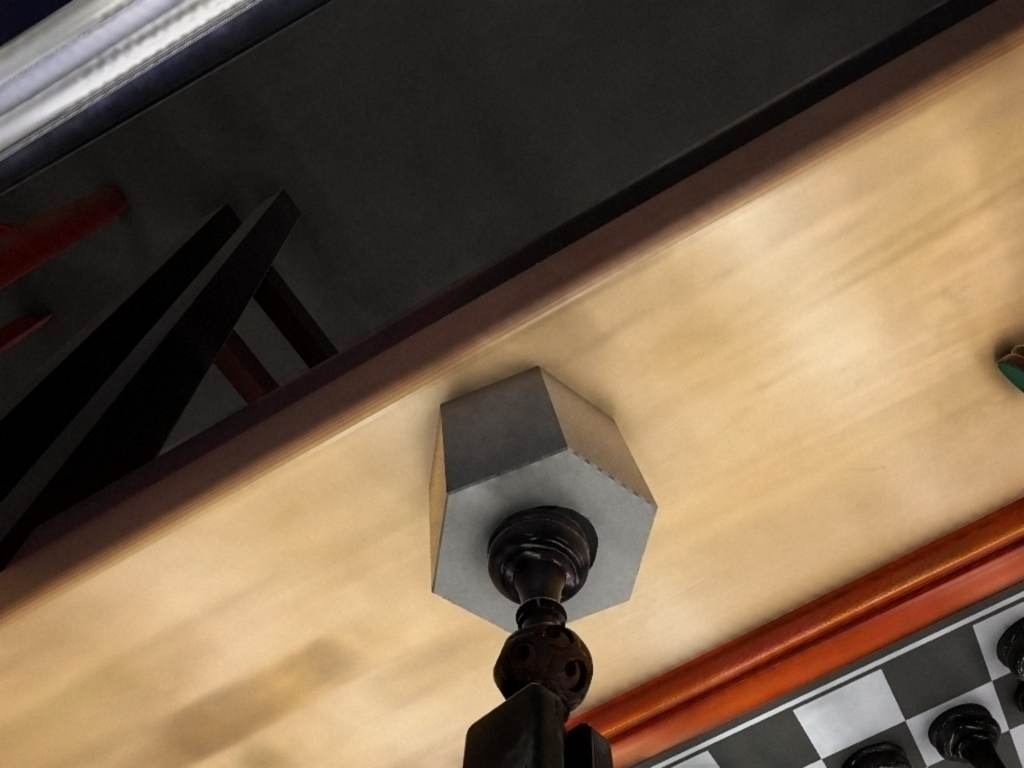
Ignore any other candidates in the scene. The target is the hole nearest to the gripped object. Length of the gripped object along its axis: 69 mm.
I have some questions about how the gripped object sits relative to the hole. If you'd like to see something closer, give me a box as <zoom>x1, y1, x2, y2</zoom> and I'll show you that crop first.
<zoom>380, 380, 700, 700</zoom>
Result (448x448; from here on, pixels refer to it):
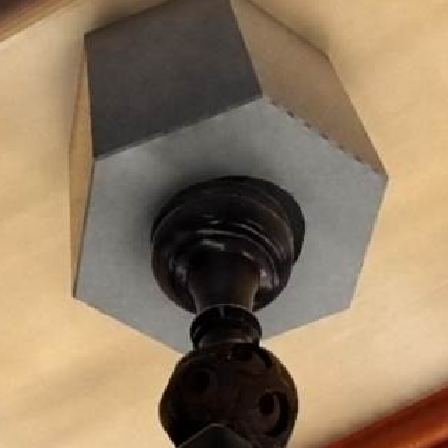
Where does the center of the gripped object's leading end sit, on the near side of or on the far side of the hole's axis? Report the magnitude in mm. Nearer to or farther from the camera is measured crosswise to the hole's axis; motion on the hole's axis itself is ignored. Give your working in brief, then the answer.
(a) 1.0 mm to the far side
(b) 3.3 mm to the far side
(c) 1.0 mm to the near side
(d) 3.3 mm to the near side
Leading end at x=221, y=235, hole at x=229, y=239
Gap along the axis ≈ 1.9 mm
Pushed straight in, it lands at x=219, y=229
Its miss has a component of 12.9 px to the near side
Scale that way ≈ 3.86 px/mm
Offset = 12.9 / 3.86 = 3.3 mm
=> d
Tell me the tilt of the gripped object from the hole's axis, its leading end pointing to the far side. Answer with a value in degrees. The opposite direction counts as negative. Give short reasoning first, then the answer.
Leading end at x=221, y=235
30 mm back along its center line: x=225, y=347
If it were straight, that would be at x=247, y=348
The difference has a component of 4.9 px to the near side
At about 4.21 px/mm, that's 4.9 / 4.21 = 1.2 mm
Its rear end leans asin(1.2 / 30) = 2° that way, so its leading end points to the far side
=> 2
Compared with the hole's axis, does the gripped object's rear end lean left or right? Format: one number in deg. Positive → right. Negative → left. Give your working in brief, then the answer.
Leading end at x=221, y=235
30 mm back along its center line: x=225, y=347
If it were straight, that would be at x=247, y=348
The difference has a component of 21.8 px left
At about 5.79 px/mm, that's 21.8 / 5.79 = 3.8 mm
Its rear end leans asin(3.8 / 30) = 7° that way, so its leading end points right
=> -7
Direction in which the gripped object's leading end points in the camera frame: [0.01, -0.44, 0.90]
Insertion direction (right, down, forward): [-0.12, -0.45, 0.89]
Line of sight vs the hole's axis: 41°
